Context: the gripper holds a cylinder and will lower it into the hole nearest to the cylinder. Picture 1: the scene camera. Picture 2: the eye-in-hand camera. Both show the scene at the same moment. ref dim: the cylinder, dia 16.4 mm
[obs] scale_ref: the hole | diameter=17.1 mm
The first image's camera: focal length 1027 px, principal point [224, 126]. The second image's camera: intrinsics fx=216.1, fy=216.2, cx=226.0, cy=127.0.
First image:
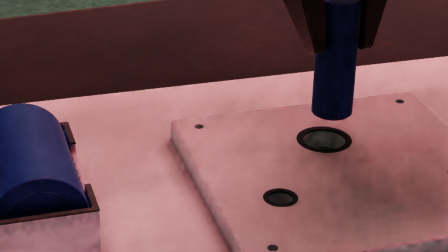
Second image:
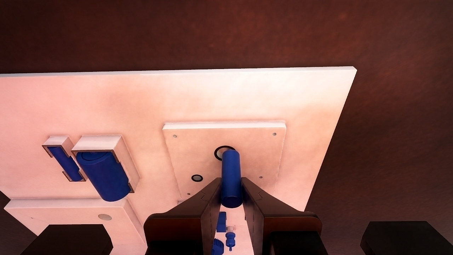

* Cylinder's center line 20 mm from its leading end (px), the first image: [335, 66]
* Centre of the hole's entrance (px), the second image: [225, 153]
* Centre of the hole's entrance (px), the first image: [324, 139]
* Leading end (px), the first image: [331, 112]
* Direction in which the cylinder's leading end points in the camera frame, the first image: [-0.02, 0.89, 0.45]
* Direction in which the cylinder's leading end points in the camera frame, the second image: [0.00, -0.62, 0.78]

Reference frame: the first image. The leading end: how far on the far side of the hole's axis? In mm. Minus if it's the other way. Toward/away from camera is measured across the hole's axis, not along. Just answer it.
+8.0

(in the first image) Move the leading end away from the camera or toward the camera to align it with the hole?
Toward
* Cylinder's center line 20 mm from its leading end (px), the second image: [231, 172]
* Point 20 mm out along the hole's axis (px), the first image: [327, 94]
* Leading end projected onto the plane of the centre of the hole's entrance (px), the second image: [230, 149]
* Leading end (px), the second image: [230, 155]
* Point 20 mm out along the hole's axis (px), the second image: [225, 169]
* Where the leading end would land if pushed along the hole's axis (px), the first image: [330, 130]

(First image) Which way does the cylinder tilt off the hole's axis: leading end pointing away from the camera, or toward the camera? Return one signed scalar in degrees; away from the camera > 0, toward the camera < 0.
-1
